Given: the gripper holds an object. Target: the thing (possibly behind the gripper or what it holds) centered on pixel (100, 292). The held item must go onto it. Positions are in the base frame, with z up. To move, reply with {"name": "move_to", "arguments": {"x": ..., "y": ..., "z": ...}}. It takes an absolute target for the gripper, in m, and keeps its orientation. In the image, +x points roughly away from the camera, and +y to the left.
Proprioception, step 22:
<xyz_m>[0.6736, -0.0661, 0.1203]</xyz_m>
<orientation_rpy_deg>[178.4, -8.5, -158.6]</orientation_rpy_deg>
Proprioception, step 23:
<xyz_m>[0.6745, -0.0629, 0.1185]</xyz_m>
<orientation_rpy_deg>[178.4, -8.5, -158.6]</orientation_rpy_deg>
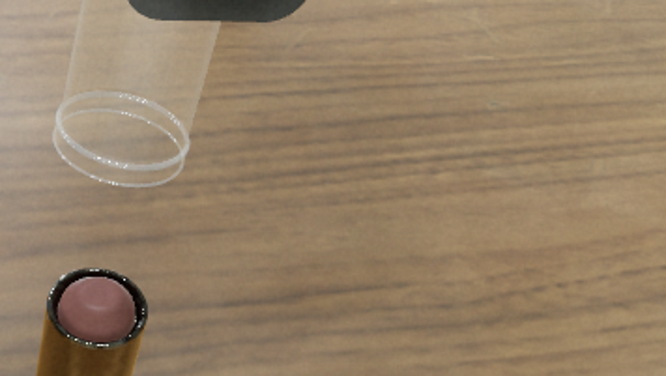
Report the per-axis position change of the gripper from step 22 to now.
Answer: [0.0009, 0.0032, -0.0018]
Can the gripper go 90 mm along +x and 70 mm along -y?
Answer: {"name": "move_to", "arguments": {"x": 0.7645, "y": -0.1329, "z": 0.1185}}
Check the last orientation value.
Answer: [178.4, -8.5, -158.6]
